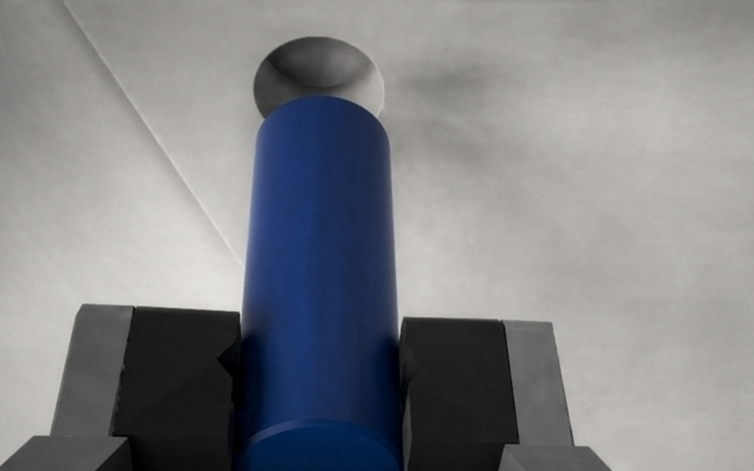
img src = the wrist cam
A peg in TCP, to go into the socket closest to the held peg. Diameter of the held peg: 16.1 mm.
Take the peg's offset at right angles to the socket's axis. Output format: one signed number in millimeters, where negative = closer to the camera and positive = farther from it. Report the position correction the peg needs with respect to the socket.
3.3

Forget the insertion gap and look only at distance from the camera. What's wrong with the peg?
Too close to the camera.
